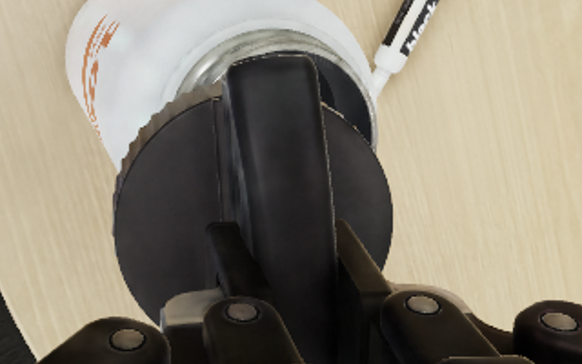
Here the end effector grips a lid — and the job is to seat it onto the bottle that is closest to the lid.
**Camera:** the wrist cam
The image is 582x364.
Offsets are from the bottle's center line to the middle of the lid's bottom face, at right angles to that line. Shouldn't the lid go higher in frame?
Yes
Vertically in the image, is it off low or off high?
Low
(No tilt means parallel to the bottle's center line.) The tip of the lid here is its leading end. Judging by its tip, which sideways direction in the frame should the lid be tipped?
Left
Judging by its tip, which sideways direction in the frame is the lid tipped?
Right
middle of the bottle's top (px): [285, 143]
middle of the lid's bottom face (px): [240, 202]
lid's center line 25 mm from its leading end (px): [257, 234]
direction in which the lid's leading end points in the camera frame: [-0.04, -0.18, 0.98]
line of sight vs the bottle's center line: 24°
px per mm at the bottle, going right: 3.3
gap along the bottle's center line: 15.9 mm
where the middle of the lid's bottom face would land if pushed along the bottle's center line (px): [223, 186]
